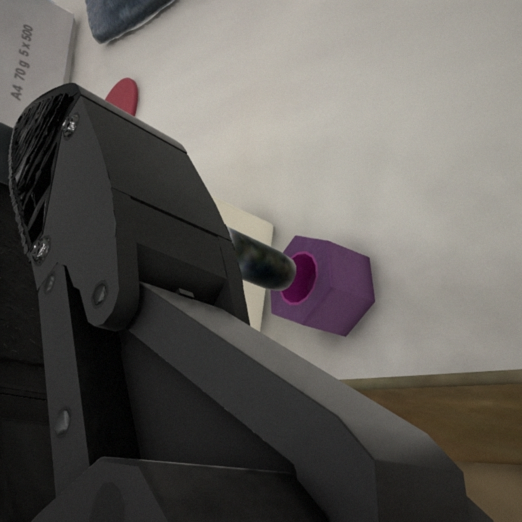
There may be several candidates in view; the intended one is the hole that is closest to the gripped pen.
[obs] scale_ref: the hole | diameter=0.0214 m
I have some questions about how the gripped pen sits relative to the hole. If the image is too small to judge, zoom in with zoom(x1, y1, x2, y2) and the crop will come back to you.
zoom(210, 220, 360, 370)
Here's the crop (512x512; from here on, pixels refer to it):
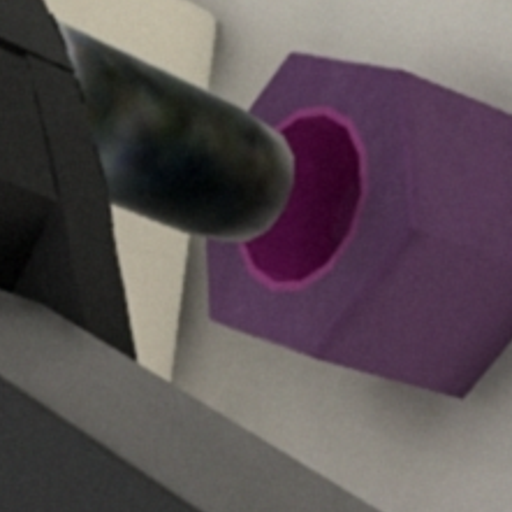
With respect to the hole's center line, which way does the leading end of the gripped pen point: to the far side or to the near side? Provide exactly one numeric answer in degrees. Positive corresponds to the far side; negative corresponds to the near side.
+7
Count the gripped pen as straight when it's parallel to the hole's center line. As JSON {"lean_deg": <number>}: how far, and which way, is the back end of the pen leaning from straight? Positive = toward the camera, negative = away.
{"lean_deg": 7}
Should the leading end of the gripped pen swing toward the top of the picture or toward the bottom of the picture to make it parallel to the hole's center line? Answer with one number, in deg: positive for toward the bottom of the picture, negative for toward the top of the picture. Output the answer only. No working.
-3
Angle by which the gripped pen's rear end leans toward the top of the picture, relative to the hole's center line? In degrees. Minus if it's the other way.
+3
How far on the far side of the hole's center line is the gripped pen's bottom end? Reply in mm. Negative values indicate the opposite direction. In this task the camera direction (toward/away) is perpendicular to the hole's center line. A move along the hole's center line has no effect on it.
-5
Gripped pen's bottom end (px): [252, 186]
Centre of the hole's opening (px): [299, 198]
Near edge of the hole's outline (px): [354, 216]
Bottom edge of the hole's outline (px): [272, 280]
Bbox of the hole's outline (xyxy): [242, 114, 360, 281]
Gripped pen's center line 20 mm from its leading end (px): [135, 135]
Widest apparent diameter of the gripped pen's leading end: 124 px
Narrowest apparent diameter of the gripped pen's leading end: 86 px
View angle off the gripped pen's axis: 45 deg
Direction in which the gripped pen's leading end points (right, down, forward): [0.67, 0.30, 0.68]
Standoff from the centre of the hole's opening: 12 mm
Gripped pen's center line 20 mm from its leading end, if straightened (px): [120, 141]
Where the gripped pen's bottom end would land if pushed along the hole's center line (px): [326, 211]
